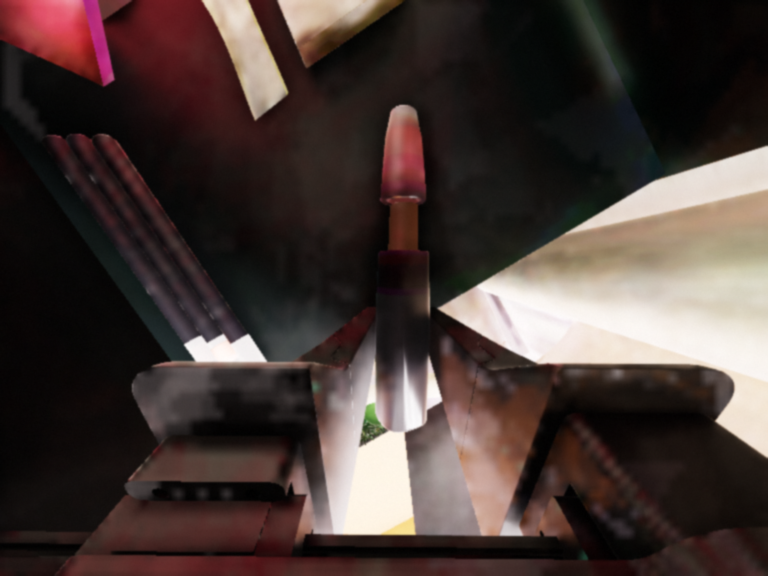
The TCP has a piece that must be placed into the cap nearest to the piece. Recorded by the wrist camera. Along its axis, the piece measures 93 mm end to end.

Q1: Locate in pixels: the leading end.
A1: (403, 204)
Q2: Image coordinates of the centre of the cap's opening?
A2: (403, 201)
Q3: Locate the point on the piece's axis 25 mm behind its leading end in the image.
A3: (403, 265)
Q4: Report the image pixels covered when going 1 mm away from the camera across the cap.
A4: 0.6
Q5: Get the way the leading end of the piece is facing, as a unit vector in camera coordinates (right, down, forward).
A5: [0.01, -1.00, -0.08]
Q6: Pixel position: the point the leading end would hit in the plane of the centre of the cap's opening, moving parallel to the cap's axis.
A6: (403, 200)
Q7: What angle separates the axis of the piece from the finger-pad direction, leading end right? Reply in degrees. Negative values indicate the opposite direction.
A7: 0
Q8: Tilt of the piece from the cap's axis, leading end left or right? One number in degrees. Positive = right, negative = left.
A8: 0
